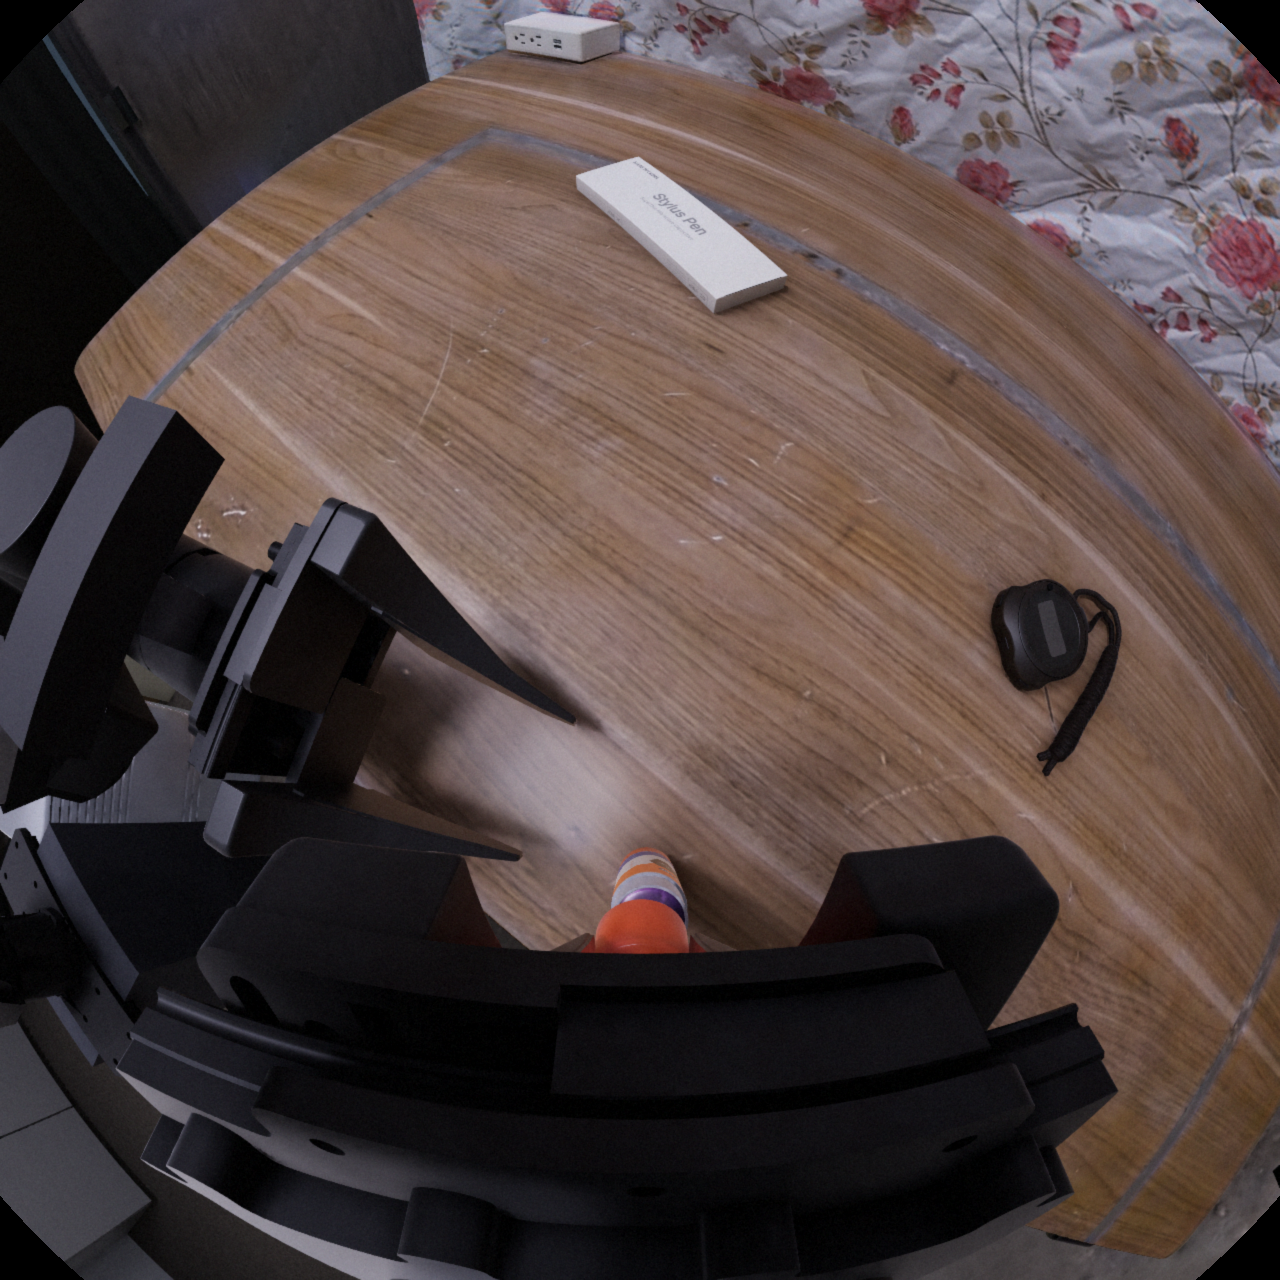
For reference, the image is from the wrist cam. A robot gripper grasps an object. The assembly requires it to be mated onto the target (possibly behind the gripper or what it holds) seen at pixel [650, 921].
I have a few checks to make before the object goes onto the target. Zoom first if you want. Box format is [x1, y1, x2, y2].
[560, 840, 730, 1010]
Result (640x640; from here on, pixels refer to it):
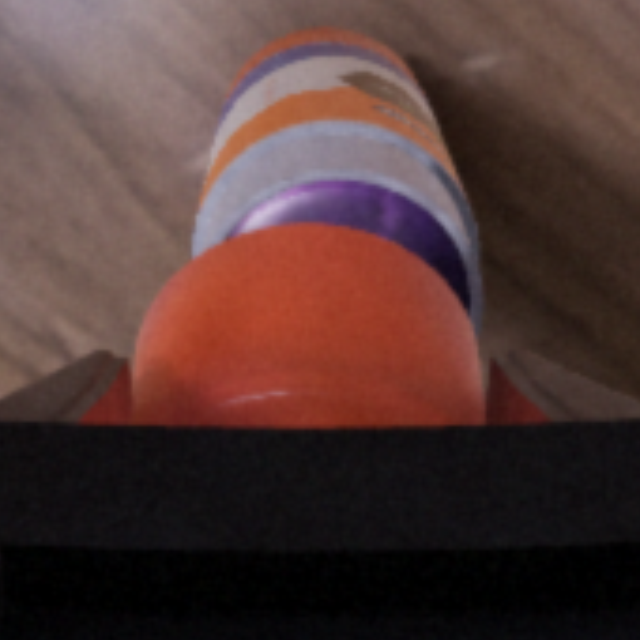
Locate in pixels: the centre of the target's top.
[339, 306]
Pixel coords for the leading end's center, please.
[306, 371]
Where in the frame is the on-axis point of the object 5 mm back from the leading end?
[307, 401]
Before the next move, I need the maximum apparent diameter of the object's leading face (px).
344 px
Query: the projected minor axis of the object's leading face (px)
286 px
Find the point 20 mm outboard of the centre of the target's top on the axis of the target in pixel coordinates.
[344, 368]
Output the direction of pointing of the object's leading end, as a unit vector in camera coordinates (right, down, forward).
[-0.01, 0.00, 1.00]
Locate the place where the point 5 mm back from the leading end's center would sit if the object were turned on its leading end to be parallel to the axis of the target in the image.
[306, 388]
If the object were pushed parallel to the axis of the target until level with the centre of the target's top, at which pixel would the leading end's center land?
[305, 330]
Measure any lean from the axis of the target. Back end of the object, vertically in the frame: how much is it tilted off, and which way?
13.4°, down
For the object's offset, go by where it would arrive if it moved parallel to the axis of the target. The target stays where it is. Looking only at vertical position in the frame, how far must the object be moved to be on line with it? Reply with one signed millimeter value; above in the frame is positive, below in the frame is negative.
+2.1 mm
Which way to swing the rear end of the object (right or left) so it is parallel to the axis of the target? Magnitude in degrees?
Left, 0.2 degrees
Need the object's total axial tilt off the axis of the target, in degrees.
13.4 degrees
